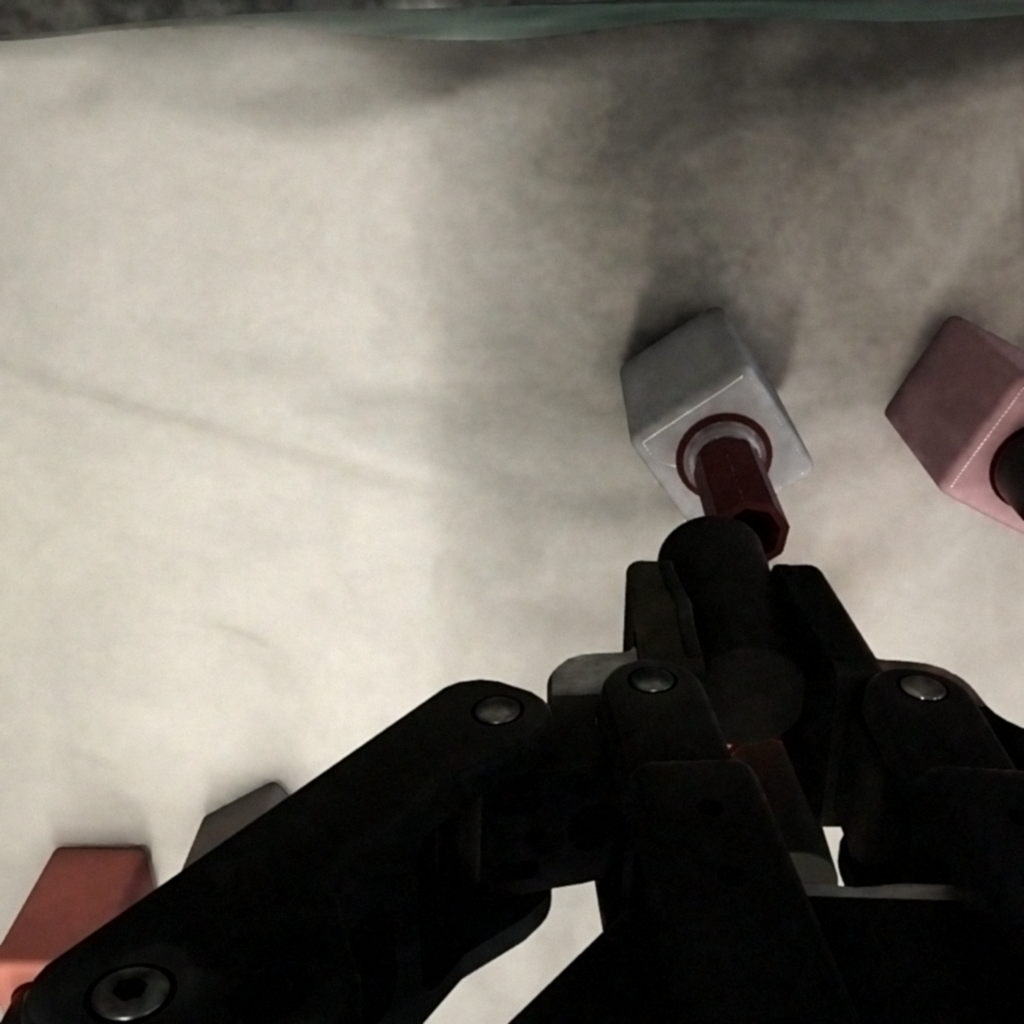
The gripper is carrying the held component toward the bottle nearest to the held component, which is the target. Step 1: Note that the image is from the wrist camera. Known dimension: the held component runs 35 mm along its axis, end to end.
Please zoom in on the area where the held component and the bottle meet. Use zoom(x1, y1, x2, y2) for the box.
zoom(510, 440, 830, 760)
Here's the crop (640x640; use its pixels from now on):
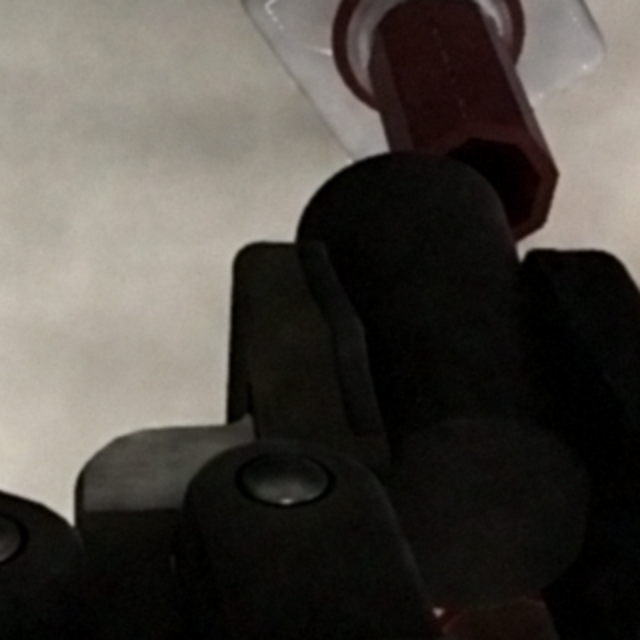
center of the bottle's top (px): [481, 189]
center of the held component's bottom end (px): [400, 239]
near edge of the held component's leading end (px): [372, 153]
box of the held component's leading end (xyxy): [294, 148, 506, 326]
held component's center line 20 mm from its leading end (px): [437, 387]
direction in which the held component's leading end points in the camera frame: [0.02, -0.50, 0.87]
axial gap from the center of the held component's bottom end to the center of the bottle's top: 7.2 mm
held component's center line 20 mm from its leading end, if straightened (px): [435, 372]
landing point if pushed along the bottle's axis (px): [389, 198]
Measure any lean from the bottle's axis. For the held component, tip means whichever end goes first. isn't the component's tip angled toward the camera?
yes
